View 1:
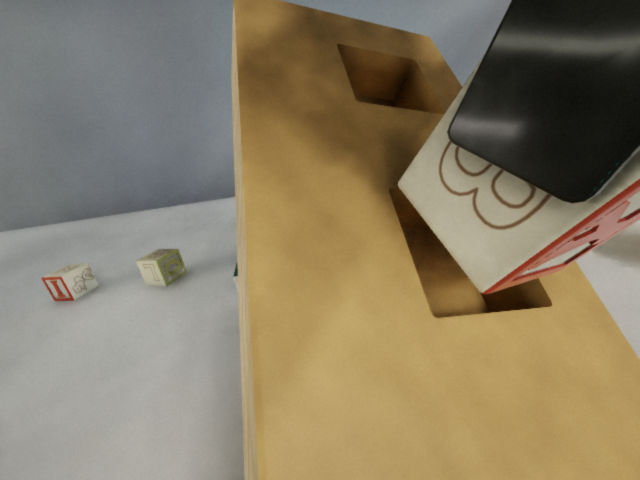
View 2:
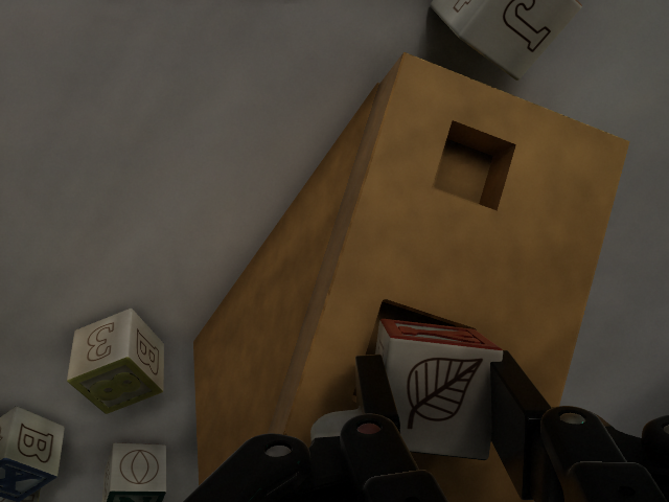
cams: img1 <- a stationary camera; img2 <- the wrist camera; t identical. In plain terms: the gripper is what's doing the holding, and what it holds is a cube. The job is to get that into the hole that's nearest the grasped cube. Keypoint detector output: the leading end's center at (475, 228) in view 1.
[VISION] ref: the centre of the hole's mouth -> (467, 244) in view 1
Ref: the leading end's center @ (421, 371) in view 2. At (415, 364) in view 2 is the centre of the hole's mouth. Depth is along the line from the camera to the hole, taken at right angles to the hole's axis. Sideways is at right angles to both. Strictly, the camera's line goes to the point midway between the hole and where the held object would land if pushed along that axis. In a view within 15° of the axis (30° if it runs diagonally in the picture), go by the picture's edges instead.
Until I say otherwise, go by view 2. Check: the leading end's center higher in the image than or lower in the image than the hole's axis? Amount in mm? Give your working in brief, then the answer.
Leading end at (421, 371), hole at (415, 364)
Gap along the axis ≈ 4.7 mm
Pushed straight in, it lands at (417, 369)
Its miss has a component of 4.3 px down in the image
Scale that way ≈ 3.18 px/mm
Offset = 4.3 / 3.18 = 1.4 mm
=> 1.4 mm lower

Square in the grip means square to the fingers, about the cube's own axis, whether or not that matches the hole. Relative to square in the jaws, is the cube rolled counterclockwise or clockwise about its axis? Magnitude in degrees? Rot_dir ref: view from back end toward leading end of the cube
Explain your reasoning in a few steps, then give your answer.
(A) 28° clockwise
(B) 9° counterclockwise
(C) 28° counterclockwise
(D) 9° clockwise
Across its leading end, its midline runs from (373, 365) to (470, 376)
Square in the fingers, that would run from (372, 373) to (470, 369)
So it's rolled about 9° clockwise
=> D

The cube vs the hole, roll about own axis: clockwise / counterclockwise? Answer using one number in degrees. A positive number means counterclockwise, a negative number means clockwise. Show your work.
Across its leading end, its midline runs from (373, 365) to (470, 376)
Matched to the hole, that would run from (375, 356) to (467, 386)
So it's rolled about 12° counterclockwise
=> 12

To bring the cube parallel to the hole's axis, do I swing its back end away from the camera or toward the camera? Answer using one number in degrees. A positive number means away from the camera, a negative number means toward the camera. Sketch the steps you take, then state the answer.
Leading end at (421, 371)
30 mm back along its center line: (439, 399)
If it were straight, that would be at (458, 386)
The difference has a component of 11.9 px toward the camera
At about 3.65 px/mm, that's 11.9 / 3.65 = 3.3 mm
Its back end leans asin(3.3 / 30) = 6° that way, so its leading end points away from the camera
=> 6

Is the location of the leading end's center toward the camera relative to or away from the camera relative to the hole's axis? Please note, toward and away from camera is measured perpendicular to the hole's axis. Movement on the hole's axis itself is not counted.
away

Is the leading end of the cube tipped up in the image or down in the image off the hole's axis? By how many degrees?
9° up
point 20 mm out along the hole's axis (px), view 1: (538, 190)
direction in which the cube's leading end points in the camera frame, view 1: [-0.35, 0.64, 0.69]
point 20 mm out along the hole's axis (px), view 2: (437, 372)
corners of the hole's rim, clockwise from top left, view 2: (382, 298), (477, 329), (449, 430), (351, 400)
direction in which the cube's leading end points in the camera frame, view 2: [-0.02, -0.05, 1.00]
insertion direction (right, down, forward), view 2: [-0.18, 0.06, 0.98]
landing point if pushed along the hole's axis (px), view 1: (462, 239)

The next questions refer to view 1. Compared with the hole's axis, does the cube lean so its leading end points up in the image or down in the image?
down
